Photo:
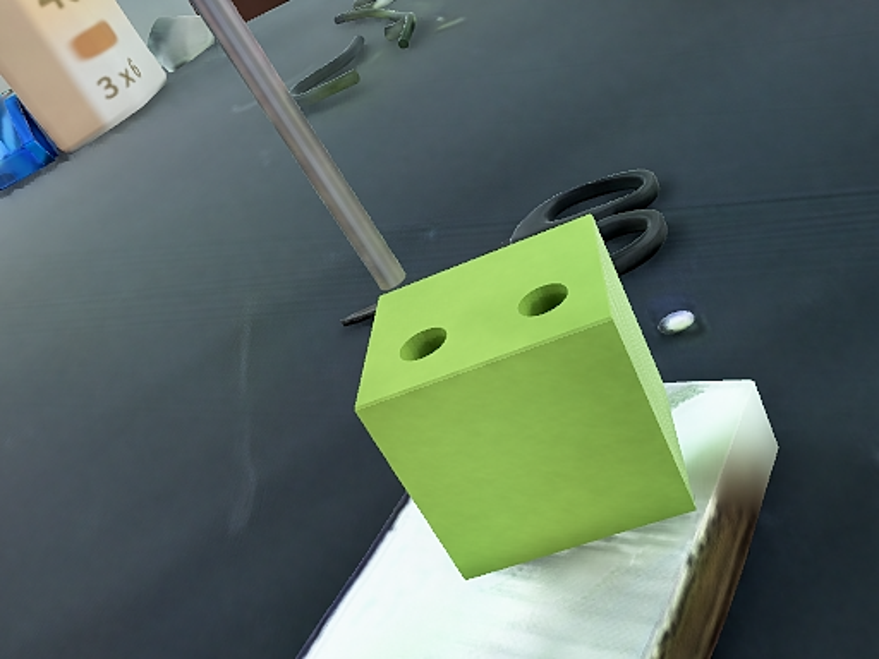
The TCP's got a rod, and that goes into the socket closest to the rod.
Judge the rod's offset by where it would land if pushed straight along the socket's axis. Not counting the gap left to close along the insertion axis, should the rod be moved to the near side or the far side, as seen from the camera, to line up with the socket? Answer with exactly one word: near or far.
near

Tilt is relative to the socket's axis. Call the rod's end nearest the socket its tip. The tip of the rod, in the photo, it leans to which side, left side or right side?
right

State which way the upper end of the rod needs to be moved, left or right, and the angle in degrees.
Right, 2.9 degrees

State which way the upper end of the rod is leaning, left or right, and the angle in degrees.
Left, 2.9 degrees

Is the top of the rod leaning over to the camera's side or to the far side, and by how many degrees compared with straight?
To the far side, 1.6 degrees.
